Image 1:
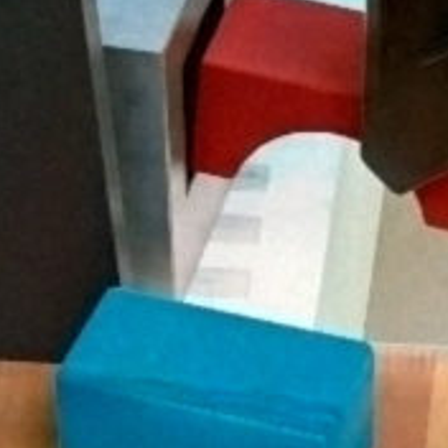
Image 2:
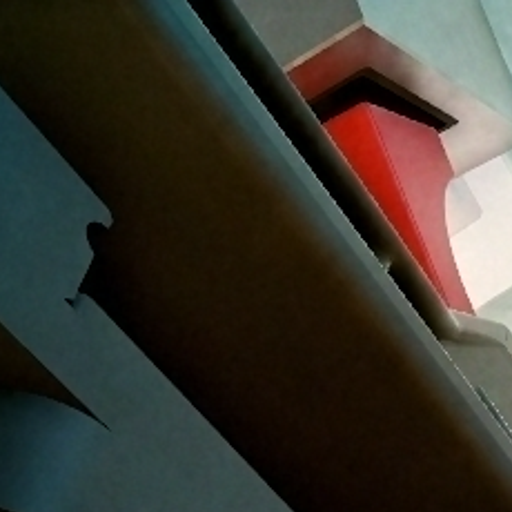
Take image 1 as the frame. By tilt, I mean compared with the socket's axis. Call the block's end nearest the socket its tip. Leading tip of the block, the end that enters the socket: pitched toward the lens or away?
Toward the lens
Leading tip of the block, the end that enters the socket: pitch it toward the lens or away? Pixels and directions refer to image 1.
Away
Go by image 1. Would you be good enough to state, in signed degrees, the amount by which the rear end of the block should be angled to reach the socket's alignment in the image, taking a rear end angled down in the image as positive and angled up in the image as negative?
-5.0°
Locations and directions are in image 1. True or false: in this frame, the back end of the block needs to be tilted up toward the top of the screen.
True
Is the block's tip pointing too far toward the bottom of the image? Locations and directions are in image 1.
No
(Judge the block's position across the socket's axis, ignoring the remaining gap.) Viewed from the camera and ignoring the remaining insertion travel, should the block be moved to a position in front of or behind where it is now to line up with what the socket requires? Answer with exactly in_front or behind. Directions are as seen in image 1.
behind
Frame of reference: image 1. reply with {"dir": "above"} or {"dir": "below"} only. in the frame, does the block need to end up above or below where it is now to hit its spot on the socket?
{"dir": "below"}
